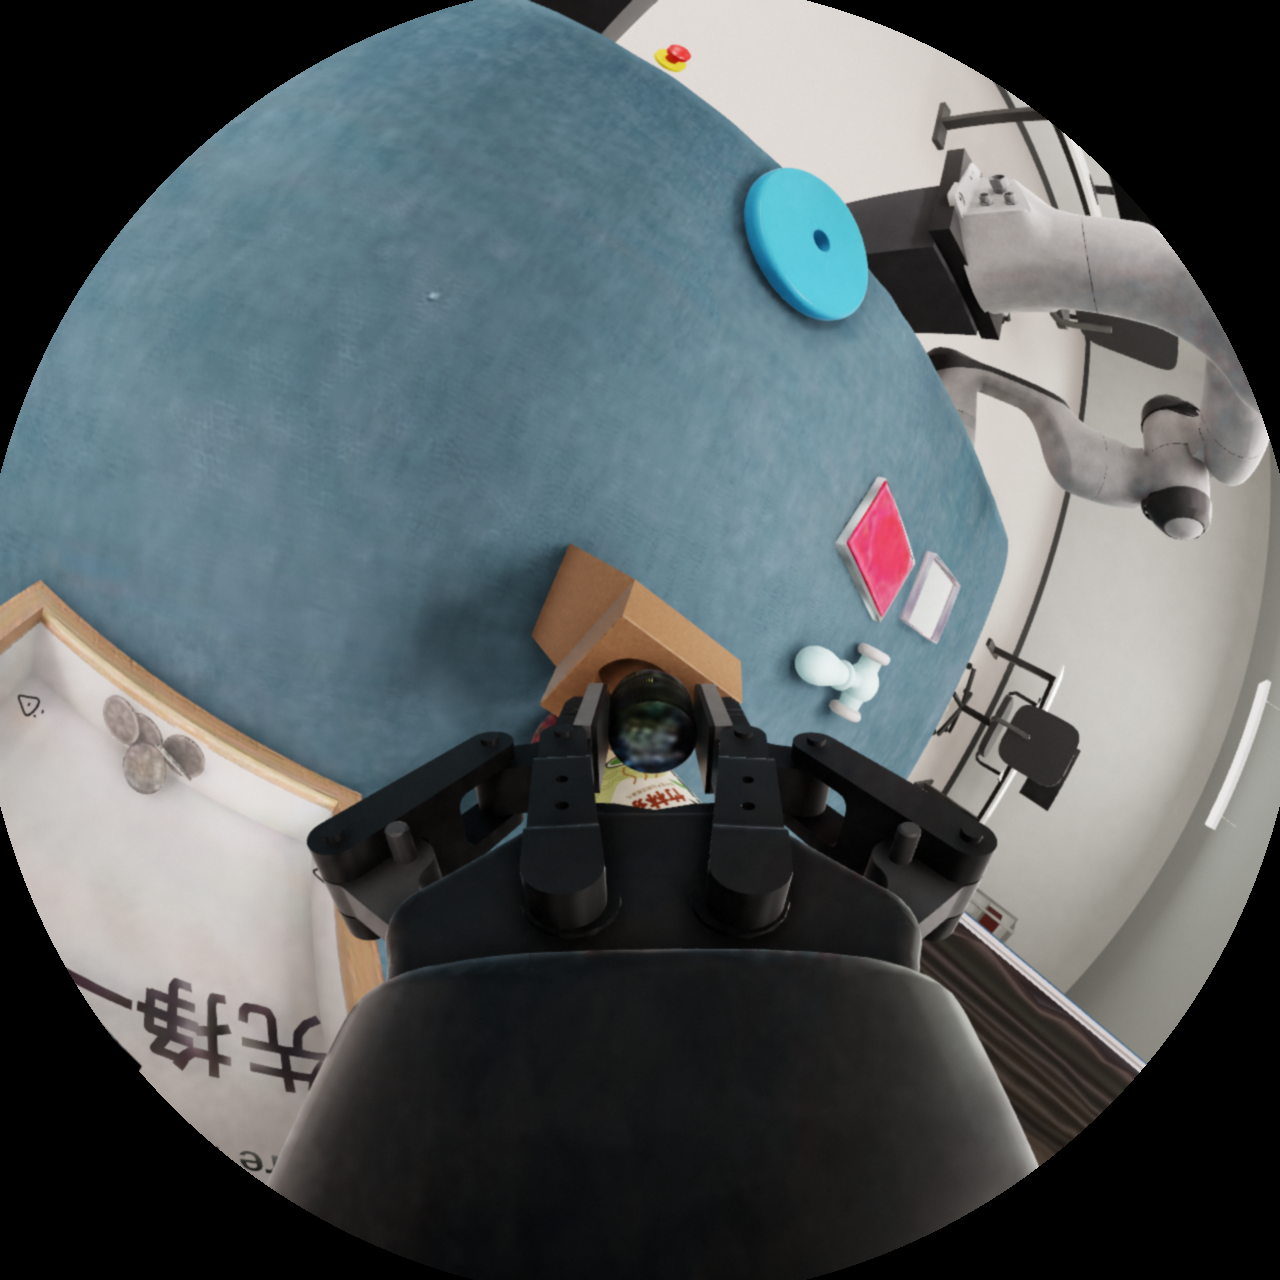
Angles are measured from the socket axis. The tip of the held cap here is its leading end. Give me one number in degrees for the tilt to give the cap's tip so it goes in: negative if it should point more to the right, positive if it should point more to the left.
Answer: -7°
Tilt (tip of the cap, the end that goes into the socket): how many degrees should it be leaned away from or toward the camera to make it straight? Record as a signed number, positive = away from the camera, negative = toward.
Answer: -12°
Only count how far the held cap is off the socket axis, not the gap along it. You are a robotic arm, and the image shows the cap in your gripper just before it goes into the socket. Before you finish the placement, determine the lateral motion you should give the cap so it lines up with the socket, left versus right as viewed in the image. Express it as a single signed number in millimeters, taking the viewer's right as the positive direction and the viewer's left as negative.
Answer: -6 mm
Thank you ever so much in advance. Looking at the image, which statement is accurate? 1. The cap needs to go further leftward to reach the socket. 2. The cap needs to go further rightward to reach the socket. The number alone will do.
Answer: 1
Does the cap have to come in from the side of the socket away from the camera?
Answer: No
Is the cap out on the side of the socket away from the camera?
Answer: No
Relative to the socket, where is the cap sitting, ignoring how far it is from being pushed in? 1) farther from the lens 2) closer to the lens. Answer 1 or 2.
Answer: 2
